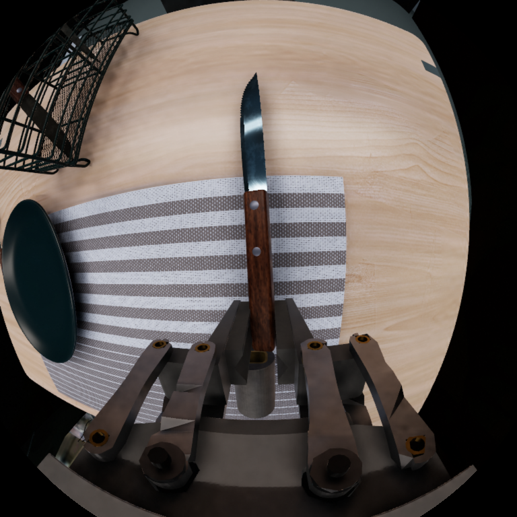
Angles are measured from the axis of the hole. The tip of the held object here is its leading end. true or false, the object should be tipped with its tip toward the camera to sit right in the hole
false
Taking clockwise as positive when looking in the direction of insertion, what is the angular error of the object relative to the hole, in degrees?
13.7°
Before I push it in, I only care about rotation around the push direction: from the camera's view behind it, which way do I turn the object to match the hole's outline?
Counterclockwise
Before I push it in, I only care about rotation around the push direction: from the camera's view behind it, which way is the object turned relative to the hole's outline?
Clockwise
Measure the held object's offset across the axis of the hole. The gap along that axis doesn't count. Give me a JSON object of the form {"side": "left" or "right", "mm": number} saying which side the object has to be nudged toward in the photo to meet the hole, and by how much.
{"side": "left", "mm": 7.6}
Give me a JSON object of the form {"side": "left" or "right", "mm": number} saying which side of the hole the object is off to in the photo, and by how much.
{"side": "right", "mm": 7.6}
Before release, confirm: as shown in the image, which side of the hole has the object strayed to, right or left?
Right
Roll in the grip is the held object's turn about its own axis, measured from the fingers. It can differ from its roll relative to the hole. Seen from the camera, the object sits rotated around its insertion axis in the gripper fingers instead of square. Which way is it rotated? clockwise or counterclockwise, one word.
clockwise
